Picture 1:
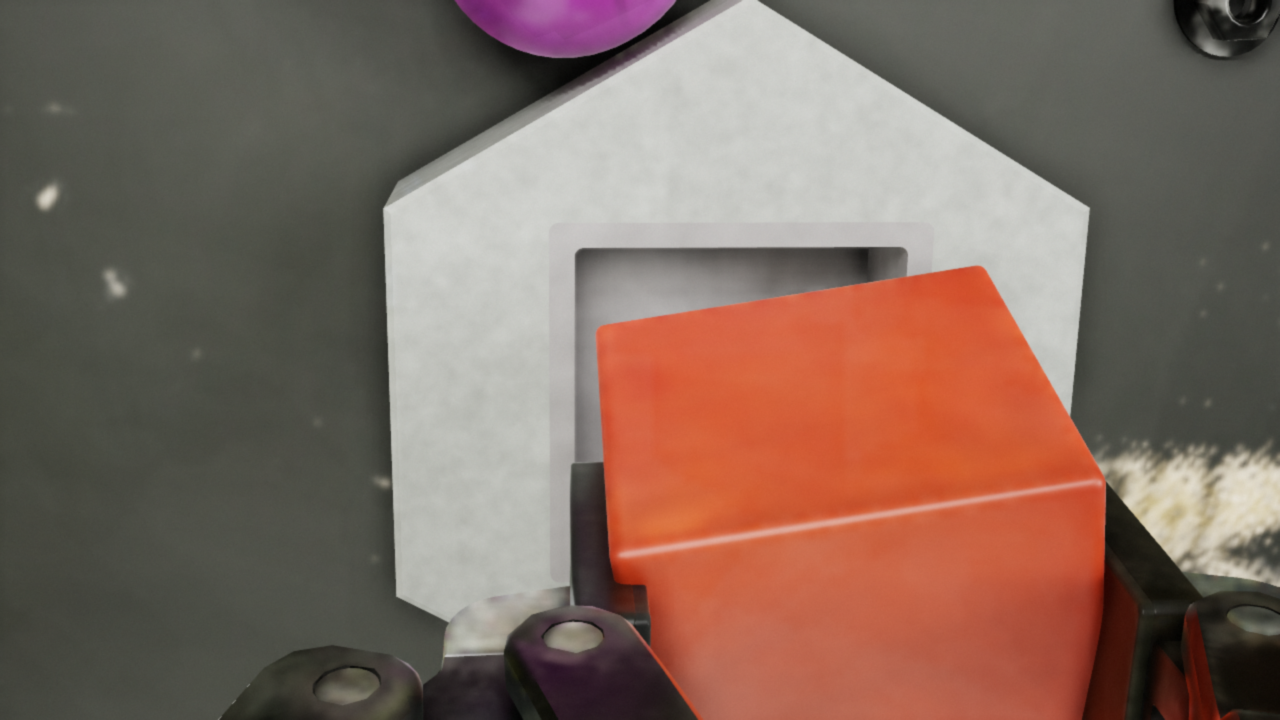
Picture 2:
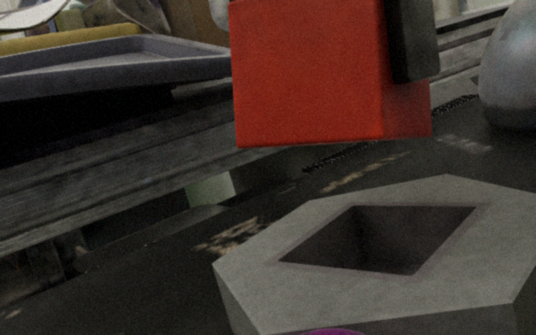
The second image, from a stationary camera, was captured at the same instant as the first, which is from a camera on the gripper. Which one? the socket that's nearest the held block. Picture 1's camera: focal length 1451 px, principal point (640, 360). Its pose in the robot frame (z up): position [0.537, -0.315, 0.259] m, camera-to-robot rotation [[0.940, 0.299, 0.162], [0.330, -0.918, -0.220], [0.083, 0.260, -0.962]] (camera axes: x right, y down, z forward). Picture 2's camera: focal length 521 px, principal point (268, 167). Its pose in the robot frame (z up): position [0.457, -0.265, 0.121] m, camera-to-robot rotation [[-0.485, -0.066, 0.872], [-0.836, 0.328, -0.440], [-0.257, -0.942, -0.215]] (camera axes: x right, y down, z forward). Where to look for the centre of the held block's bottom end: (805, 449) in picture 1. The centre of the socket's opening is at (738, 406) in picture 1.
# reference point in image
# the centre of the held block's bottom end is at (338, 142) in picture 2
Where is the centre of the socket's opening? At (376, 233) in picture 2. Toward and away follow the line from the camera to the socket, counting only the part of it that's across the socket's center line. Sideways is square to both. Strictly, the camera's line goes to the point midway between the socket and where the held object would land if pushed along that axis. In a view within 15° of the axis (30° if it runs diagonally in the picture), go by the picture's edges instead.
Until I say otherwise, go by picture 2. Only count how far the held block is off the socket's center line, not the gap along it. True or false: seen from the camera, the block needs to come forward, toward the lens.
False

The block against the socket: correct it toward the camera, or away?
away

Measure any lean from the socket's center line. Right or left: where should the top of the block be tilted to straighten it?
left

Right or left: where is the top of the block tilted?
right

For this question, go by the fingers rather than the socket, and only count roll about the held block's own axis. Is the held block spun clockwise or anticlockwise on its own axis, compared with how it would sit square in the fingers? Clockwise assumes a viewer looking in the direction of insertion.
Anticlockwise

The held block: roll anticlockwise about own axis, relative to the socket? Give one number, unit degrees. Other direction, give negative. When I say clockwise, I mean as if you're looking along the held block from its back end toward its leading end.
10

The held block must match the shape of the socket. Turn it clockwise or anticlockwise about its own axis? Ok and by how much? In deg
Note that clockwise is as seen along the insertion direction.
10° clockwise

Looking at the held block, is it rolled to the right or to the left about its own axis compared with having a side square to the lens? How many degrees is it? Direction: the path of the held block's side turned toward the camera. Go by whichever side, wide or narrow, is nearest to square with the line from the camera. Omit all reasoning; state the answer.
25° left

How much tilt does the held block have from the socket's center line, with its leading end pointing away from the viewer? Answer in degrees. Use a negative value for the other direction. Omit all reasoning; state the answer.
-12

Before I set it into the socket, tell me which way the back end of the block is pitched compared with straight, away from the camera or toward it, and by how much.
Away from the camera by 12°
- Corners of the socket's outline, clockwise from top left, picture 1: (574, 247), (908, 246), (889, 553), (574, 559)
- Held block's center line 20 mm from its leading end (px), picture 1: (832, 548)
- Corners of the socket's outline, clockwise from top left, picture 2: (276, 261), (353, 205), (477, 206), (412, 276)
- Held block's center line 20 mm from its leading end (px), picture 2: (334, 79)
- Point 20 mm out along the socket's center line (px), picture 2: (363, 176)
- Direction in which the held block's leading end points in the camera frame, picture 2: [0.06, 1.00, 0.03]
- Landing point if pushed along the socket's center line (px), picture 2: (361, 238)
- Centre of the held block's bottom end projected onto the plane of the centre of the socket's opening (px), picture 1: (762, 378)
